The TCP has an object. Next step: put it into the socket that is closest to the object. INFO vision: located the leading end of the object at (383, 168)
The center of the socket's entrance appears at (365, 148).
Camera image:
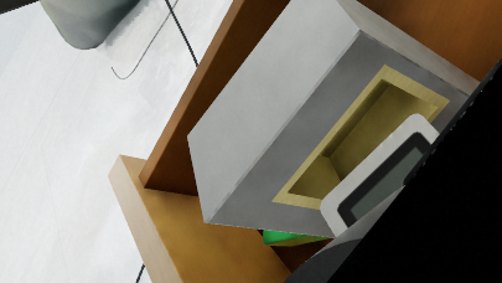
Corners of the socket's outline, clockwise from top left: (381, 78), (437, 107), (353, 205), (286, 192)
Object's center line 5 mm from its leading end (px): (392, 179)
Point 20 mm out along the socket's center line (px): (395, 197)
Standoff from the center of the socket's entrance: 4 mm
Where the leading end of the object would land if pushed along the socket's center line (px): (378, 158)
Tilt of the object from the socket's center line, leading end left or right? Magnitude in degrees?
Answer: Left, 5.3°
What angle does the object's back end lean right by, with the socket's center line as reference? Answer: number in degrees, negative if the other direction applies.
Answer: 5.3
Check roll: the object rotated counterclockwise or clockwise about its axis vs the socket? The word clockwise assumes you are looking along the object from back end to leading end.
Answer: Clockwise
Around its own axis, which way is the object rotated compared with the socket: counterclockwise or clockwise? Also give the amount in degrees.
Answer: Clockwise, 14.1°
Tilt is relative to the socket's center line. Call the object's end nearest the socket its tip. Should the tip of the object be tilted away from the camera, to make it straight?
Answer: Yes
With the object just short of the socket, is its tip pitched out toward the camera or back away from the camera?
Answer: Out toward the camera
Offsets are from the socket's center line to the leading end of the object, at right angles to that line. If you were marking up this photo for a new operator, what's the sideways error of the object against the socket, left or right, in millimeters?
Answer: Right, 2 mm
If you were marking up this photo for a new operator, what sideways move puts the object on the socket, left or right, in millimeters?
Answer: Left, 2 mm
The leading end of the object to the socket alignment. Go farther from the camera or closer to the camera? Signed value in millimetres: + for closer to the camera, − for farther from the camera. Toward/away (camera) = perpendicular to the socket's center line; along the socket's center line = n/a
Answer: 8
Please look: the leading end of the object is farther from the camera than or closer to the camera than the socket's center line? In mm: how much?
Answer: Farther, 8 mm
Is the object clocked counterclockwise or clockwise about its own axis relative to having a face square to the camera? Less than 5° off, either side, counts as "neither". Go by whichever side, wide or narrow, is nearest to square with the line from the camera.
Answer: Counterclockwise
